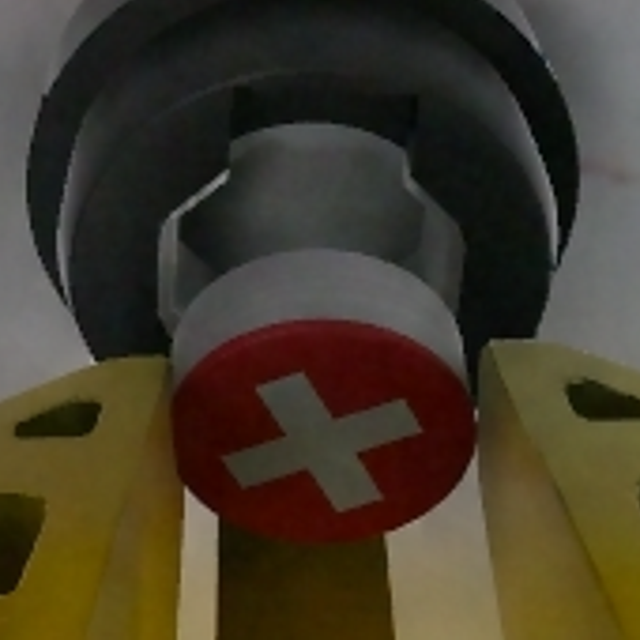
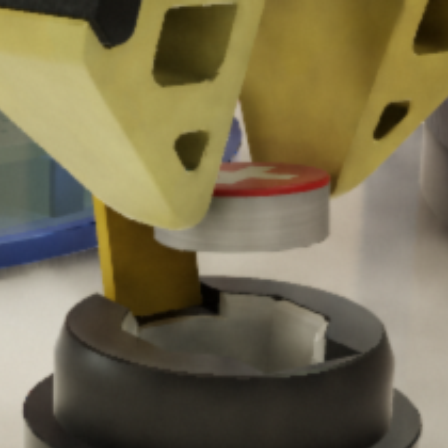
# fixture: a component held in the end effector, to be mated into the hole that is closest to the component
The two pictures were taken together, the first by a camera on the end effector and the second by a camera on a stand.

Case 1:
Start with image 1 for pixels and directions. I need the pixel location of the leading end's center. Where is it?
(316, 356)
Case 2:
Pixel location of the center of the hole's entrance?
(310, 263)
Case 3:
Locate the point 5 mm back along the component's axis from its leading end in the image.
(319, 409)
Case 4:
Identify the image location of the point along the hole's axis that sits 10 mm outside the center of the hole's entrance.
(318, 344)
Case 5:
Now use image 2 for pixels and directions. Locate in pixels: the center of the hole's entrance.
(234, 326)
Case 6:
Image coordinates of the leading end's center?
(242, 237)
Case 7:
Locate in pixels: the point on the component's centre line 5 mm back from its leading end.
(241, 198)
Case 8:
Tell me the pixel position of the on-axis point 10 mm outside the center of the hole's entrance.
(237, 251)
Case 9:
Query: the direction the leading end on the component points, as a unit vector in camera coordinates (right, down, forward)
[0.03, 0.97, 0.25]
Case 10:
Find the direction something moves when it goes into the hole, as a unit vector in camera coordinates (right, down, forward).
[-0.01, 0.94, 0.34]
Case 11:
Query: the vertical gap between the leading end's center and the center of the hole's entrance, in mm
12 mm
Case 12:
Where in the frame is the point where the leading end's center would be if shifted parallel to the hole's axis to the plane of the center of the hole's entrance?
(238, 326)
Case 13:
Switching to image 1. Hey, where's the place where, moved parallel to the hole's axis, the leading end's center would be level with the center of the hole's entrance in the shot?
(307, 259)
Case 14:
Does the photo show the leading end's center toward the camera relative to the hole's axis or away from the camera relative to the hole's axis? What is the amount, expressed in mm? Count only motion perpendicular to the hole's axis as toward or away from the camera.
0 mm
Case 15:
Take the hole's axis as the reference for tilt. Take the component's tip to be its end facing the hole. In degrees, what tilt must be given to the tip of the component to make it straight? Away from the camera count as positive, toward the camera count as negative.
+6.1°
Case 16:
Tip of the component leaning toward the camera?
Yes
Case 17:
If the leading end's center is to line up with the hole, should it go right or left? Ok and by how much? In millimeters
0 mm
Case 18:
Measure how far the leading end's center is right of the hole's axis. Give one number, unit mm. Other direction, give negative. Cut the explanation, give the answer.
0
